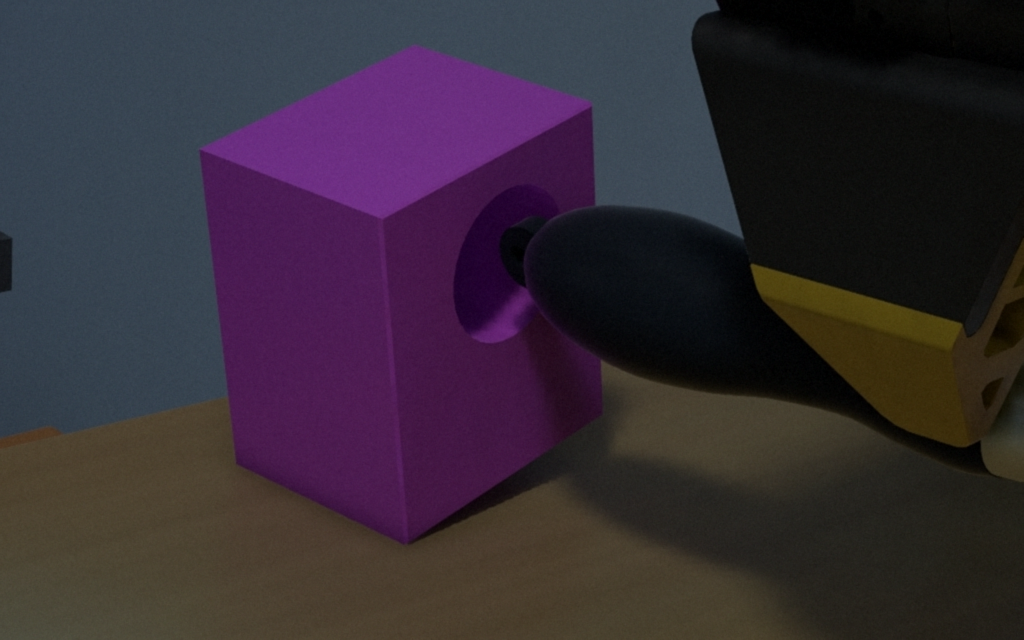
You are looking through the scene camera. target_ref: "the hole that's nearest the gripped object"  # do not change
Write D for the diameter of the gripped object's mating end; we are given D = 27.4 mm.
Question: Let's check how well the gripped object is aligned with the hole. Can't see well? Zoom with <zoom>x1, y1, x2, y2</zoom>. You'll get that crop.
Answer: <zoom>390, 30, 870, 510</zoom>
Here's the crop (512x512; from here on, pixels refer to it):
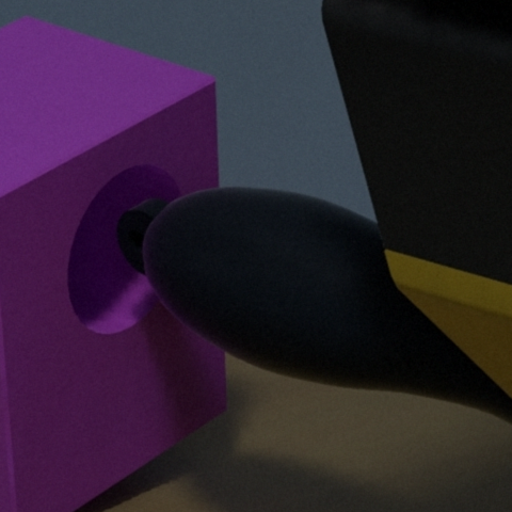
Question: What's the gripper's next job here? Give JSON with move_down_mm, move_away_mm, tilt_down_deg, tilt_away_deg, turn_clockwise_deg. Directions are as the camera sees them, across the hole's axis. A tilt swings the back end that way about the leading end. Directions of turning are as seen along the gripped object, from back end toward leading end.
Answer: {"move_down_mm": 3.2, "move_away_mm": 3.1, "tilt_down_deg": 2, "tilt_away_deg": 2, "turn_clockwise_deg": 0}
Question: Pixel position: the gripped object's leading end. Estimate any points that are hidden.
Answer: (126, 228)
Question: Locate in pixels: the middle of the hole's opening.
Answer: (127, 249)
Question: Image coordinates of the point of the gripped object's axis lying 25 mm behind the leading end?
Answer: (242, 267)
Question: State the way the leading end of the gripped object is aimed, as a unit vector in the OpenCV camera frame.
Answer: [-0.74, -0.26, 0.62]
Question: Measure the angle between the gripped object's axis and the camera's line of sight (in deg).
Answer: 51.0 degrees
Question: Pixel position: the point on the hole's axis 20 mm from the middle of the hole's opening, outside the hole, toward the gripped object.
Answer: (220, 284)
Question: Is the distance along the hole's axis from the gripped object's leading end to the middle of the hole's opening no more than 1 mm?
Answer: yes
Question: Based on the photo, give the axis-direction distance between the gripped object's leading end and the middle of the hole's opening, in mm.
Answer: 0.7 mm
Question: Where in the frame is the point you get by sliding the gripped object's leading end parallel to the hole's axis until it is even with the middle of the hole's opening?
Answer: (123, 227)
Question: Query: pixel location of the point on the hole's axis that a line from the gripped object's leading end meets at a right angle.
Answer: (130, 250)
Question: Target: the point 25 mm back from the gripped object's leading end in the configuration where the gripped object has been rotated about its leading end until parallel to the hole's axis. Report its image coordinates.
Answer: (244, 272)
